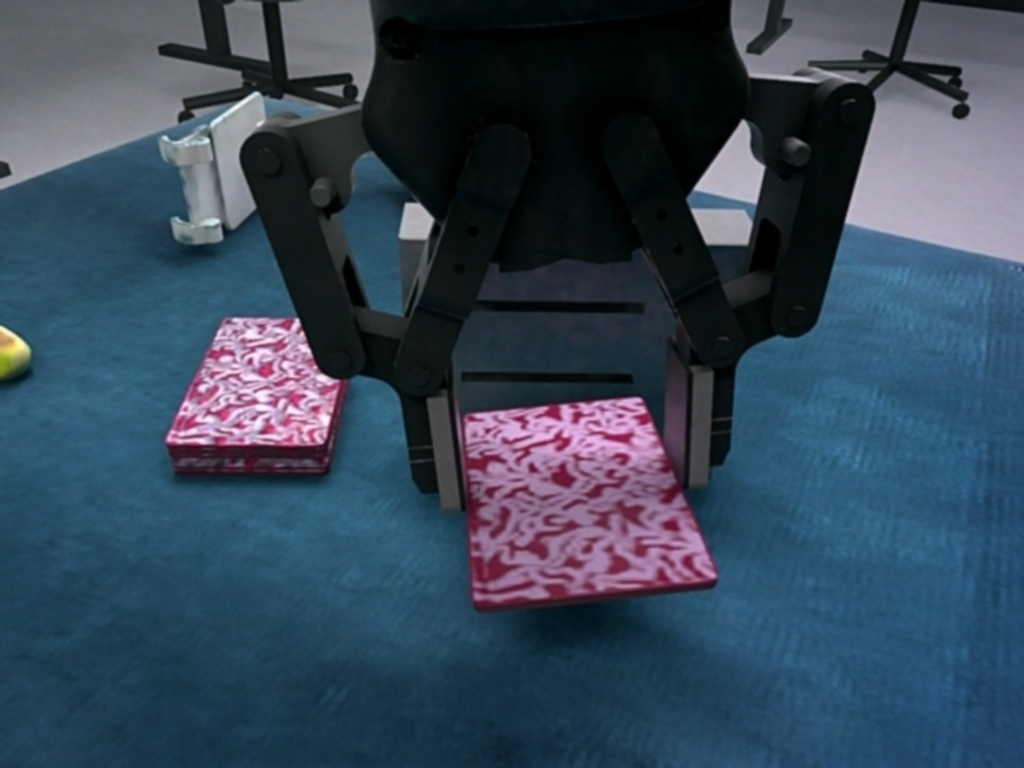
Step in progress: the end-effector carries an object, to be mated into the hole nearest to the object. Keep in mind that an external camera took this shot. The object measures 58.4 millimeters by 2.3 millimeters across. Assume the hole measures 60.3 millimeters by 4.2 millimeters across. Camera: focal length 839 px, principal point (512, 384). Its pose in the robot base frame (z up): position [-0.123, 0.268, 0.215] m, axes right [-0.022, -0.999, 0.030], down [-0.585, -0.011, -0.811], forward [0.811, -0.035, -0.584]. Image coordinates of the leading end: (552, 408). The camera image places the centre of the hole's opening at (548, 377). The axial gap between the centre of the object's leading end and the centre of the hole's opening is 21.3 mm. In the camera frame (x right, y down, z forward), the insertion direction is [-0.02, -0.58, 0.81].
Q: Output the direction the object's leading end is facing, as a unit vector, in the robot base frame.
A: [0.99, 0.05, -0.13]
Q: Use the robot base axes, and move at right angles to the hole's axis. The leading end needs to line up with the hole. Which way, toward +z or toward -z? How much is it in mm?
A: -z, 3.0 mm
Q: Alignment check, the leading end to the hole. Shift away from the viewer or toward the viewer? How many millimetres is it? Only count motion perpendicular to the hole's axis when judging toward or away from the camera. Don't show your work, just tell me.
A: Away, 2.9 mm
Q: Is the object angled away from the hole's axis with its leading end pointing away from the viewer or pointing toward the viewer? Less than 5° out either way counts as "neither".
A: Away
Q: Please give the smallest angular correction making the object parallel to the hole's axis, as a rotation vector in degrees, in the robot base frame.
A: [0, -8, -3]
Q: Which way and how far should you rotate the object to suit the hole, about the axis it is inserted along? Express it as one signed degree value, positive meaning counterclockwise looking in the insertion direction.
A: -5°
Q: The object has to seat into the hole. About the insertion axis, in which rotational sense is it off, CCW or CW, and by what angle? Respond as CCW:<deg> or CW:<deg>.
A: CCW:5
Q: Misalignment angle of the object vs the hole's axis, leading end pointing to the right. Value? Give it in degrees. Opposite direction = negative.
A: -4
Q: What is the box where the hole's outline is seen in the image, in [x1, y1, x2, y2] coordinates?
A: [461, 371, 635, 383]
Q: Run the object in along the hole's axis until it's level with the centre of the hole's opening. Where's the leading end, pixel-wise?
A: (548, 370)
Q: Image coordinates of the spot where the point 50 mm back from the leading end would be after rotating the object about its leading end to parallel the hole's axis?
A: (563, 518)
